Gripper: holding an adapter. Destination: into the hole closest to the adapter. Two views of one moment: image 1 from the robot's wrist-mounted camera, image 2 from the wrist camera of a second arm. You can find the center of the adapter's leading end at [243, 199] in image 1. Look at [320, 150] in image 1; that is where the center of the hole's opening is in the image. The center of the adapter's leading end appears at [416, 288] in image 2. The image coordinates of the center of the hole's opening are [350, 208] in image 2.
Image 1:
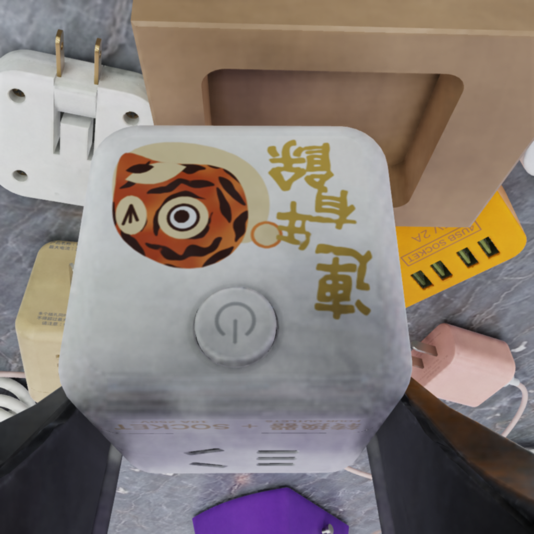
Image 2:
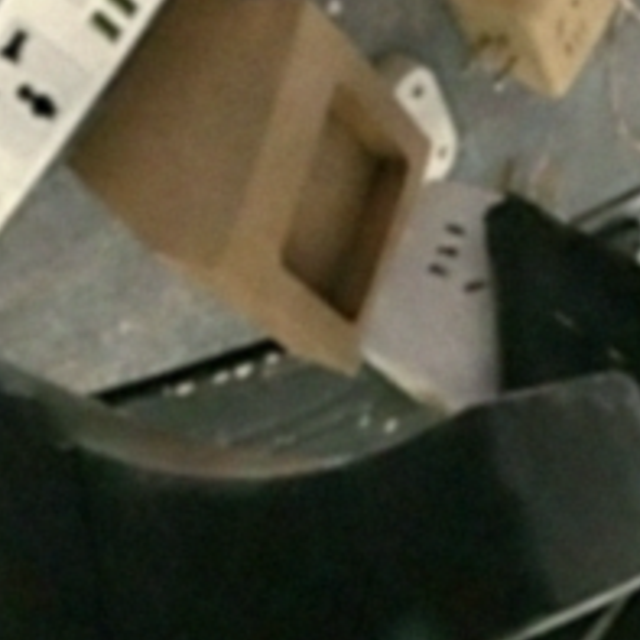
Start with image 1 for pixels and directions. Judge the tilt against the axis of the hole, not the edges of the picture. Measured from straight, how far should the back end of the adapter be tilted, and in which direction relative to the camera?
4°, away from the camera
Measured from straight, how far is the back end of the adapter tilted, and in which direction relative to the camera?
4°, toward the camera
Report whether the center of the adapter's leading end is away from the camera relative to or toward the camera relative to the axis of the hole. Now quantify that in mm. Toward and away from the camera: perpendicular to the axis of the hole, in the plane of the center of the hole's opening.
15.9 mm toward
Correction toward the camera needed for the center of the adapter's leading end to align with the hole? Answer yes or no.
No
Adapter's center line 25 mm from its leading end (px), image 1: [241, 295]
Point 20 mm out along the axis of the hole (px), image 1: [323, 214]
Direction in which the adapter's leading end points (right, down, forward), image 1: [-0.01, -0.88, 0.47]
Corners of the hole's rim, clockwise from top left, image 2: [336, 75], [412, 161], [355, 329], [274, 262]
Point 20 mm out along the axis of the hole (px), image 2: [397, 217]
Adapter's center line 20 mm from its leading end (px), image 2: [463, 305]
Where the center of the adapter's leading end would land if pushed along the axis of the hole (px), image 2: [361, 273]
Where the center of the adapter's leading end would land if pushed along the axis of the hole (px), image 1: [244, 115]
